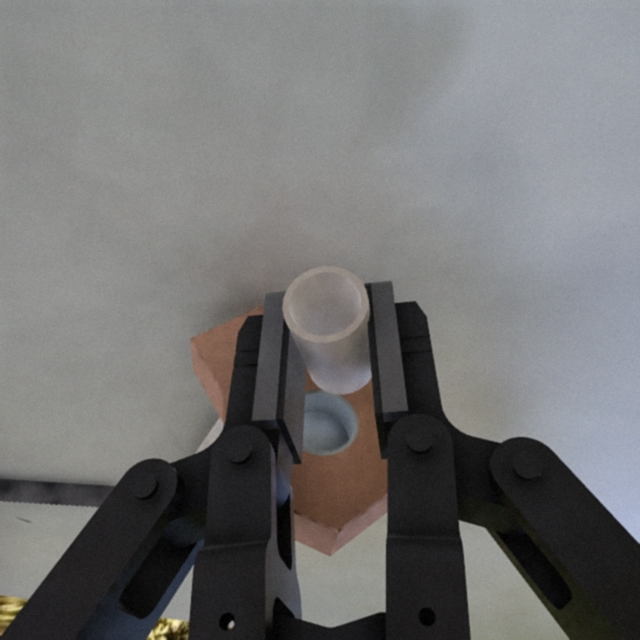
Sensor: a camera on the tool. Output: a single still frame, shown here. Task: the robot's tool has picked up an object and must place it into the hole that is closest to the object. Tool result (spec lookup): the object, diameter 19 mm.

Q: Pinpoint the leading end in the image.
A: [341, 361]
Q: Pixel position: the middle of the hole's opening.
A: [321, 421]
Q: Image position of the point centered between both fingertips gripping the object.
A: [334, 330]
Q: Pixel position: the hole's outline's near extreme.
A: [314, 450]
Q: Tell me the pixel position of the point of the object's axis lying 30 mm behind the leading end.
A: [327, 311]
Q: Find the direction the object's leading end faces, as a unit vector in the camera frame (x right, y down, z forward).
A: [0.14, 0.45, 0.88]
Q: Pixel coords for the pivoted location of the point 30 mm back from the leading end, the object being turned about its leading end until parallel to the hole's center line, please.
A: [359, 283]
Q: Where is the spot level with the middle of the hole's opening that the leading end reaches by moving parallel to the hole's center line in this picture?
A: [330, 411]
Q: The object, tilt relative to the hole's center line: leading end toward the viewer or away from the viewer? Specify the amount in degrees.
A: Away, 18°
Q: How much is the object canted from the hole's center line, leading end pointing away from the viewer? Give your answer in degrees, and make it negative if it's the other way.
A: 18
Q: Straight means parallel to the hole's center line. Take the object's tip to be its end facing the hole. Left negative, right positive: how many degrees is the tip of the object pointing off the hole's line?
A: 11°
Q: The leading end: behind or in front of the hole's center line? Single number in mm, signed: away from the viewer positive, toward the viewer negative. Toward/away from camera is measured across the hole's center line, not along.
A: 4
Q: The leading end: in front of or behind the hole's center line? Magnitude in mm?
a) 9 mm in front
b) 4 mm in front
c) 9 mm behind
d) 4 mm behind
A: d
